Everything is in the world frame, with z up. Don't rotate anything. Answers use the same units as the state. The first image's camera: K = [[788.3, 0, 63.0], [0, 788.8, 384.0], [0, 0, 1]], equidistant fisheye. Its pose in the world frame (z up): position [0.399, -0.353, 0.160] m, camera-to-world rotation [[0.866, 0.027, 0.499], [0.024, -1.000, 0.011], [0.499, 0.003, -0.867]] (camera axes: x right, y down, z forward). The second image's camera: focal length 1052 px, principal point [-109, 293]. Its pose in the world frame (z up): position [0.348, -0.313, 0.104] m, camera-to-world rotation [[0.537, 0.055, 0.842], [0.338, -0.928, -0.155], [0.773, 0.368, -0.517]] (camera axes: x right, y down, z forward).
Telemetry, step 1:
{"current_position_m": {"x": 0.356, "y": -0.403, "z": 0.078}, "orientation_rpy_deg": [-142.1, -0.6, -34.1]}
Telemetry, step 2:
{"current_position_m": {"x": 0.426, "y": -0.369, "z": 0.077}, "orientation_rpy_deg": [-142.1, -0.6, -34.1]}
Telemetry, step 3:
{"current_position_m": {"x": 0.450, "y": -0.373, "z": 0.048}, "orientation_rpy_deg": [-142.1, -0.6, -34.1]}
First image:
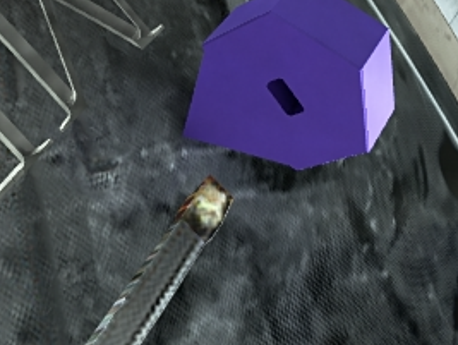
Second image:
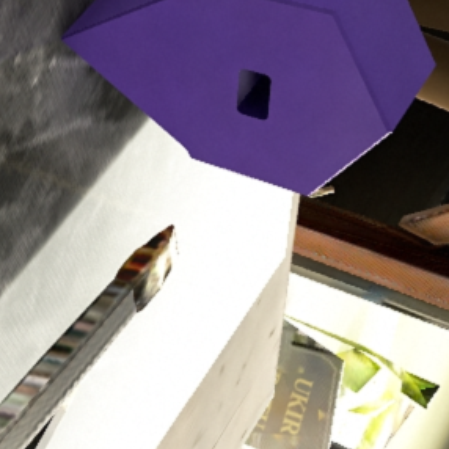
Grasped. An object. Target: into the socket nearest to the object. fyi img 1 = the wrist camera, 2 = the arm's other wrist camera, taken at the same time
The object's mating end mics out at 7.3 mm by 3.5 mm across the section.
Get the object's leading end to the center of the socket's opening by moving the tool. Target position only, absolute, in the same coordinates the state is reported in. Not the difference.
{"x": 0.472, "y": -0.349, "z": 0.044}
